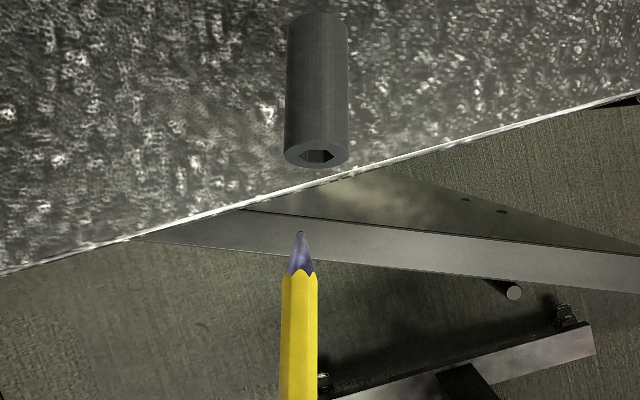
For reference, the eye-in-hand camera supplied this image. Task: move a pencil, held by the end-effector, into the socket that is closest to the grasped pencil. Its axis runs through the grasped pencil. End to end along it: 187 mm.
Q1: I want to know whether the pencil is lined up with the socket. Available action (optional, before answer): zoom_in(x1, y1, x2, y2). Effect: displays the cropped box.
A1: zoom_in(130, 40, 470, 380)
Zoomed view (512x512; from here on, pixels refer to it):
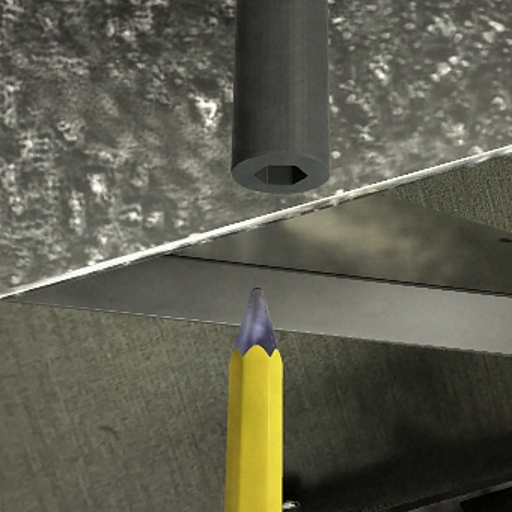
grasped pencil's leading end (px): (257, 289)
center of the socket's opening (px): (280, 175)
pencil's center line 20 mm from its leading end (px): (254, 421)
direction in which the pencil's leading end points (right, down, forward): [0.00, -0.90, 0.44]
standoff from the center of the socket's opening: 20.4 mm
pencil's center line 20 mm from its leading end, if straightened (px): (255, 424)
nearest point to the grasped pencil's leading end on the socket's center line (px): (279, 295)
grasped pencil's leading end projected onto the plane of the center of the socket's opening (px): (259, 166)
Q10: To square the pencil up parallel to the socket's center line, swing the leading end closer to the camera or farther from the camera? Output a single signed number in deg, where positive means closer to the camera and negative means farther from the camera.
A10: 7
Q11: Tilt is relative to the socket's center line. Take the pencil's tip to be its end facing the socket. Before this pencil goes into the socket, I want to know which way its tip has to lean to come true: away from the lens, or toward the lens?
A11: Toward the lens
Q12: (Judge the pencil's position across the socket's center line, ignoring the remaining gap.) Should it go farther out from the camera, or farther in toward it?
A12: Farther out from the camera, 3.4 mm.
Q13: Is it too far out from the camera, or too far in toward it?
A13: Too far in toward the camera, 3.4 mm.
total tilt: 7 degrees
